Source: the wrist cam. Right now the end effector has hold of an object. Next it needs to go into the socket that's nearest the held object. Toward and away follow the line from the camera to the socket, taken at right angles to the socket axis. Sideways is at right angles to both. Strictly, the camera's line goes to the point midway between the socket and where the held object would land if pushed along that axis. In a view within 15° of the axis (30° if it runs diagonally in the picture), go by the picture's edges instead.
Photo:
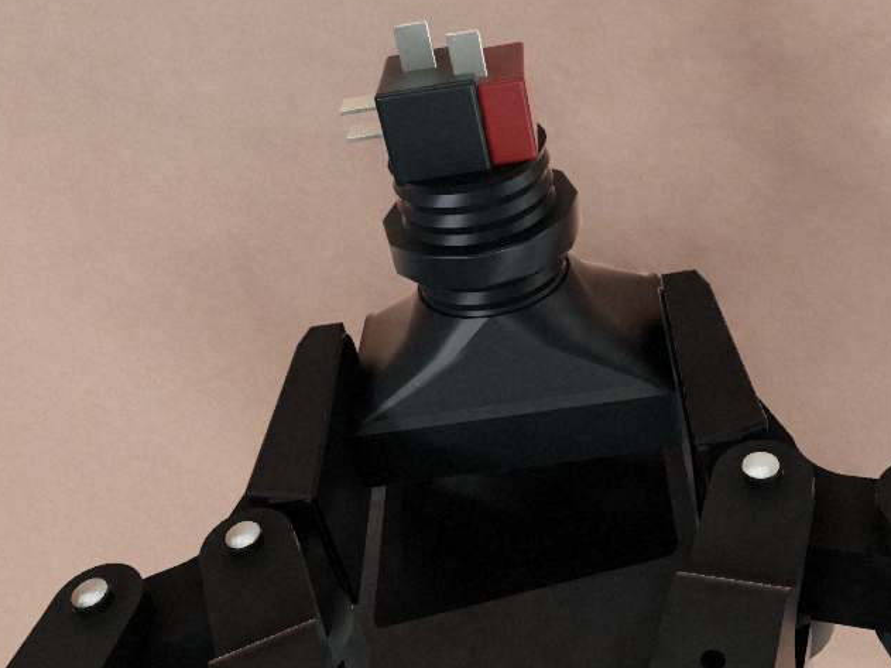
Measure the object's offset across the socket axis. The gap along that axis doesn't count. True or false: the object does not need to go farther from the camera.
True
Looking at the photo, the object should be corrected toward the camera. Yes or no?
Yes
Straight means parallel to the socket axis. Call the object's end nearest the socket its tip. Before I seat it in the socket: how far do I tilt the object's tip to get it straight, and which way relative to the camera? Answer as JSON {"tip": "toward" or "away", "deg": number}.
{"tip": "away", "deg": 4}
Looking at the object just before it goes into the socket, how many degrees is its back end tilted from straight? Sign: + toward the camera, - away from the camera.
-4°
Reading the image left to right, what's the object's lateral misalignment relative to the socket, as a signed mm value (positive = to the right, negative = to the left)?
+8.6 mm
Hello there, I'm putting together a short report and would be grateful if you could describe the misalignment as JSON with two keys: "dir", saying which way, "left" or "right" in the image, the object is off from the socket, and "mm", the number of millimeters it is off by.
{"dir": "right", "mm": 8.6}
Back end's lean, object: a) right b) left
a
